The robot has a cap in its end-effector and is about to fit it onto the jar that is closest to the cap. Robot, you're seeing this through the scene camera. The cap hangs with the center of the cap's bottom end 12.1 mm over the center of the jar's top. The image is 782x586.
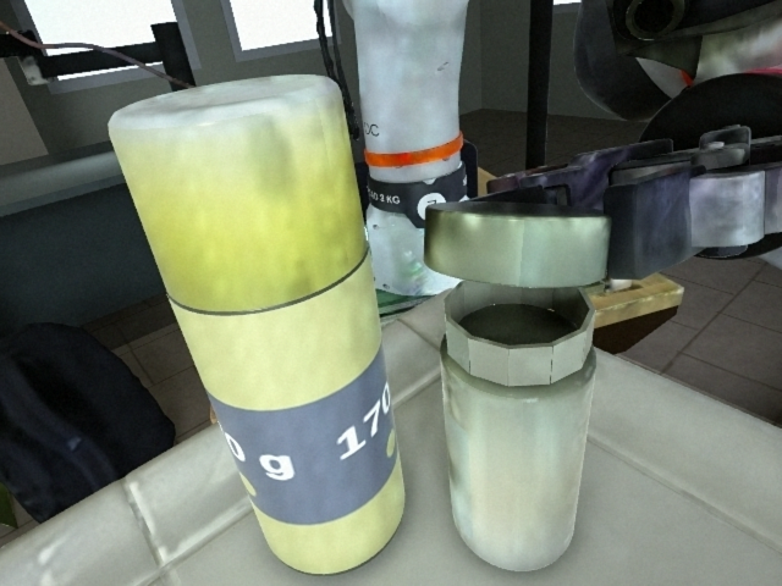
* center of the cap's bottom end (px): [510, 266]
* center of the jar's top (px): [515, 303]
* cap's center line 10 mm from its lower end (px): [514, 226]
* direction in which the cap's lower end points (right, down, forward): [-0.02, 0.97, 0.26]
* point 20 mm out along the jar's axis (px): [517, 234]
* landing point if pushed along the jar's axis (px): [509, 307]
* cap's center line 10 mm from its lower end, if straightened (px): [511, 229]
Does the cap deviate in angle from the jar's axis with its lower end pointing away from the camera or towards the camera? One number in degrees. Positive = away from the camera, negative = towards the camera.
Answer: -18
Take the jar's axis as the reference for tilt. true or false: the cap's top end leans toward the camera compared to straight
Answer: false
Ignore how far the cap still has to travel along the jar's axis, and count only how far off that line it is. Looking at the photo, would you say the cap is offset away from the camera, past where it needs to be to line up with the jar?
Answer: No
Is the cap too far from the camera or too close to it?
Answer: Too close to the camera, by 1.8 mm.
